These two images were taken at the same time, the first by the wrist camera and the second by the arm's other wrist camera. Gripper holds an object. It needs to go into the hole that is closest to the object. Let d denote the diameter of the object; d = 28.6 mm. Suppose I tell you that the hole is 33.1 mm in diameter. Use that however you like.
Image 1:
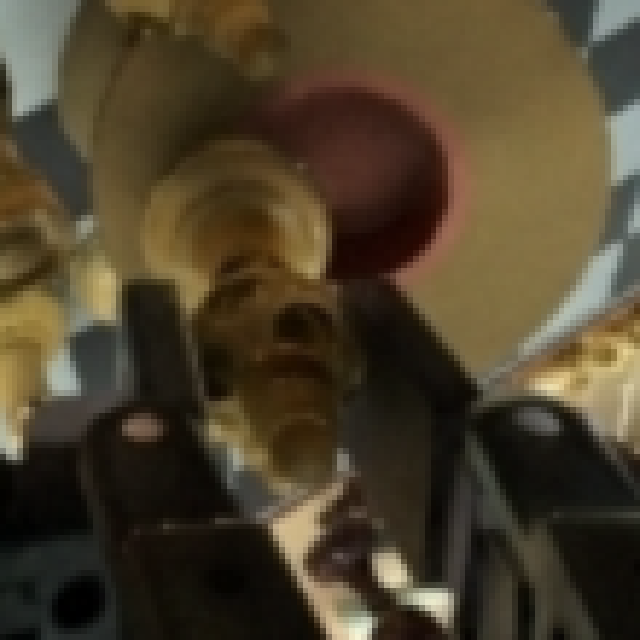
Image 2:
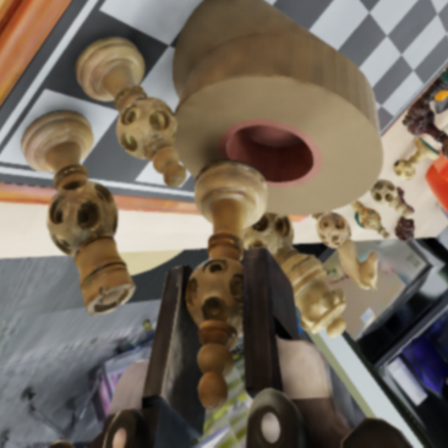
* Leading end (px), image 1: (233, 222)
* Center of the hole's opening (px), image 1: (341, 189)
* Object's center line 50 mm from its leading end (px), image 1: (285, 379)
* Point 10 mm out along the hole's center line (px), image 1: (343, 214)
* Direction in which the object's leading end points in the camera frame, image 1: [0.01, -0.33, 0.94]
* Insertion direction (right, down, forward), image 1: [0.17, -0.38, 0.91]
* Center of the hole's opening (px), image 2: (268, 155)
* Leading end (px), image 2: (231, 185)
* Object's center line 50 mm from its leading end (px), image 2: (218, 324)
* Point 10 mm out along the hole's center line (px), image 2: (265, 177)
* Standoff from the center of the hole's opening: 9 mm
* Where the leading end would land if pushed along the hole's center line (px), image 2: (235, 166)
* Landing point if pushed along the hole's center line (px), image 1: (235, 199)
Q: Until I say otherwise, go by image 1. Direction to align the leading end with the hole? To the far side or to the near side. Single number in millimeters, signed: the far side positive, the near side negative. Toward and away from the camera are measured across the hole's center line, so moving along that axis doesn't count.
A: -2
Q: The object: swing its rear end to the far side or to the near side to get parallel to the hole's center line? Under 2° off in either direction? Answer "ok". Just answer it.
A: Far side
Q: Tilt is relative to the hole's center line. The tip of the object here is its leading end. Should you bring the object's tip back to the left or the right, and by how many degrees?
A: The right, 9°
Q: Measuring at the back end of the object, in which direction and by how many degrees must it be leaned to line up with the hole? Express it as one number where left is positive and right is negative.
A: +9°
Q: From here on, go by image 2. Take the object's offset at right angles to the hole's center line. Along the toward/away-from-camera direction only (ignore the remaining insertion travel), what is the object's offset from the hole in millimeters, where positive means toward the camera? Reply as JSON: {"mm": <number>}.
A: {"mm": -11}
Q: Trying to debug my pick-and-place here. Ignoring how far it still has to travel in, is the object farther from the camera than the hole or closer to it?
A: Farther
